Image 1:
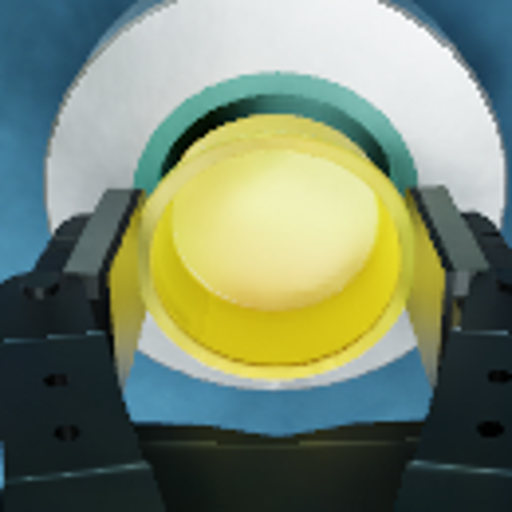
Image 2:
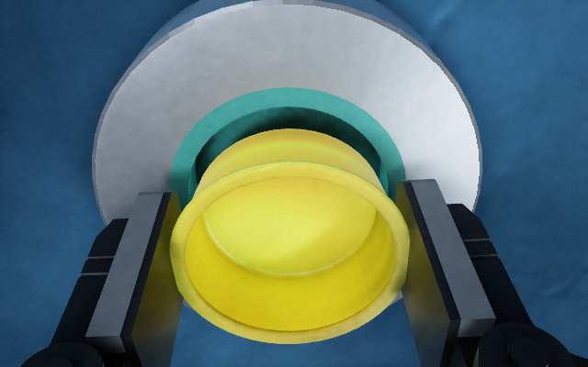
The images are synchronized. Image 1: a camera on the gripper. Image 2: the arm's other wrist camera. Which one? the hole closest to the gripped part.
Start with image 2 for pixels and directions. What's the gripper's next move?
Tilt the gripped part's rear end 2.3 deg to the near side, pivoting on its leading end. Then guide it straight in.
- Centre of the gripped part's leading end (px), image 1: (275, 218)
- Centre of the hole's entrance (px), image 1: (276, 208)
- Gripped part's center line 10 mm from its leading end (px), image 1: (275, 243)
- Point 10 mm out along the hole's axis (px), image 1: (276, 233)
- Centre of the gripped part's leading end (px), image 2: (289, 208)
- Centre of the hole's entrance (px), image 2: (288, 198)
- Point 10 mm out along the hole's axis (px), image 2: (288, 224)
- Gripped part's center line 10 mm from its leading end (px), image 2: (290, 237)
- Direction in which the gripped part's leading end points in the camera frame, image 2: [-0.02, -0.56, 0.83]
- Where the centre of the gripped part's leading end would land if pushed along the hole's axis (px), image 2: (289, 198)
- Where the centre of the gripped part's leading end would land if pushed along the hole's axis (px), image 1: (274, 208)

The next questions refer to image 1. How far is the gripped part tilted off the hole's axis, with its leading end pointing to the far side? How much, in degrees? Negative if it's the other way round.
2.3

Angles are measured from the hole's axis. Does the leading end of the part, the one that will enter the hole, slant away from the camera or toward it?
away
